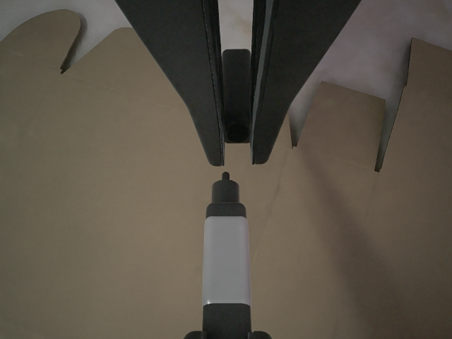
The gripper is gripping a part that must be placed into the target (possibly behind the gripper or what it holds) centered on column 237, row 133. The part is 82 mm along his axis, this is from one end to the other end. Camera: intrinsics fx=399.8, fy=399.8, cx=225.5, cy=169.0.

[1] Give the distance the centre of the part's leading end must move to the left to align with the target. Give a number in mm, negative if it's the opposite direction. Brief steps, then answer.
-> Leading end at (225, 172), target at (237, 133)
Gap along the axis ≈ 20.2 mm
Pushed straight in, it lands at (225, 127)
Its miss has a component of 12.1 px to the left
Scale that way ≈ 2.63 px/mm
Offset = 12.1 / 2.63 = 4.6 mm
=> -4.6
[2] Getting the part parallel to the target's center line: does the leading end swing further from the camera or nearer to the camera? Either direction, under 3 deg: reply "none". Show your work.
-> Leading end at (225, 172)
50 mm back along its center line: (226, 315)
If it were straight, that would be at (225, 322)
The difference has a component of 4.9 px nearer to the camera
At about 0.83 px/mm, that's 4.9 / 0.83 = 5.9 mm
Its back end leans asin(5.9 / 50) = 7° that way, so its leading end points further from the camera
=> Nearer
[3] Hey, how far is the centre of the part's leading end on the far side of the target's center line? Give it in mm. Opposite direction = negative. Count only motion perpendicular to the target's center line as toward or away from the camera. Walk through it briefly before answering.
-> Leading end at (225, 172), target at (237, 133)
Gap along the axis ≈ 20.2 mm
Pushed straight in, it lands at (225, 127)
Its miss has a component of 6.0 px nearer to the camera
Scale that way ≈ 1.64 px/mm
Offset = 6.0 / 1.64 = 3.7 mm
=> -3.7
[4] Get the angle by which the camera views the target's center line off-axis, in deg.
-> 52 deg
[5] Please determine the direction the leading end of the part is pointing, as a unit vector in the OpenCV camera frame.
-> [-0.01, -0.77, 0.64]
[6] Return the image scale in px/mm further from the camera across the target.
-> 1.6
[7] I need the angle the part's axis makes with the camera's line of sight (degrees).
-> 51 deg
